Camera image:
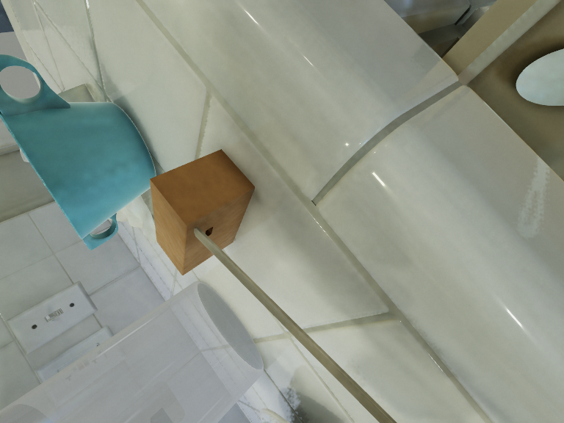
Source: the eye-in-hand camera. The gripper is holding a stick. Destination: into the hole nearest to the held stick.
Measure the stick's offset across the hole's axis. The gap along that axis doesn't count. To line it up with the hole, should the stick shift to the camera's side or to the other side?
the other side

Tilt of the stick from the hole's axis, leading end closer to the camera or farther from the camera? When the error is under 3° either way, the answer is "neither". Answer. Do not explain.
Farther

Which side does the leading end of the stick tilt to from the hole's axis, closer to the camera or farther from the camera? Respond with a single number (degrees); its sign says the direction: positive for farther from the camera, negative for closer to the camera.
12

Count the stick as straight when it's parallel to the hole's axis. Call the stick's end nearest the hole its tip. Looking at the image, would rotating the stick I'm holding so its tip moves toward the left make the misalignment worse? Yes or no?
Yes

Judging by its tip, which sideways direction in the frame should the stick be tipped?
Right

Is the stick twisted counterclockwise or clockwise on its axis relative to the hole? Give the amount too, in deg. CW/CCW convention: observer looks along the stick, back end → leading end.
Unclear from this view: somewhere between 32° clockwise and 2° counterclockwise. A closer look or another angle would help.

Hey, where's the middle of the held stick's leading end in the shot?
(195, 230)

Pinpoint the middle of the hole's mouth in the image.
(208, 232)

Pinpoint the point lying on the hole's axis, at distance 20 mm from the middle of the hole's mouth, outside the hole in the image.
(235, 266)

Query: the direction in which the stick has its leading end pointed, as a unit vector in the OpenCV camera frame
[-0.72, -0.58, 0.38]

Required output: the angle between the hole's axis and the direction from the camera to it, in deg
72°

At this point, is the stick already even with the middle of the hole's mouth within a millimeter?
Yes

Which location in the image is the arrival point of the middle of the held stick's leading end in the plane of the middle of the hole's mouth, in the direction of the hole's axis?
(194, 228)
